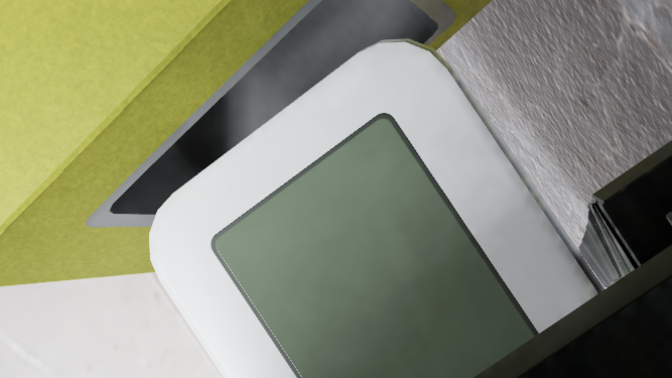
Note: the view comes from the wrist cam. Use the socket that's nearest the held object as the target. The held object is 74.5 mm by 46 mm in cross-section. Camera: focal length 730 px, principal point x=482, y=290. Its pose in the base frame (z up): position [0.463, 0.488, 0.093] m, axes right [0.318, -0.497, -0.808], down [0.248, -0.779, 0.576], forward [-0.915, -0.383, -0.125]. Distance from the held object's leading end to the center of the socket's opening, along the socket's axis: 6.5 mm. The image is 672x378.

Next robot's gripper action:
Swing the held object's tail end 4.1° closer to the camera, pivoting on its leading end. Twist it 6.5° counterclockwise, as seen from its tail end. Move the held object 0.08 cm closer to the camera. Then guide it straight in.
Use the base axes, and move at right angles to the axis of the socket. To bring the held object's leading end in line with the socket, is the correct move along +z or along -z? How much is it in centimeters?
0.01 cm -z
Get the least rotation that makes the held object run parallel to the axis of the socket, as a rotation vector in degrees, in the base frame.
[1, 1, 4]
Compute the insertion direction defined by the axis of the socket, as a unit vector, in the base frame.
[-0.46, 0.89, 0.00]
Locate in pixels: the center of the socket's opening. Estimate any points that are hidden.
x=285, y=113
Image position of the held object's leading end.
x=301, y=137
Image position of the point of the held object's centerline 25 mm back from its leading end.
x=362, y=228
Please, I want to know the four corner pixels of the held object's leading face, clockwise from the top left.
x=145, y=208, x=379, y=29, x=427, y=79, x=244, y=214
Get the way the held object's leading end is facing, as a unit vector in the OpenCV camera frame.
[-0.56, -0.83, 0.01]
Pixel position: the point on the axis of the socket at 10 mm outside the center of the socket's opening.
x=310, y=147
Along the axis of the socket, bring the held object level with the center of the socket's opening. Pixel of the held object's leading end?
x=285, y=114
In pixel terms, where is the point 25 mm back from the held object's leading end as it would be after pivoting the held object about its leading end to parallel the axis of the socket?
x=364, y=224
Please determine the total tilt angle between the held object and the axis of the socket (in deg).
4.6
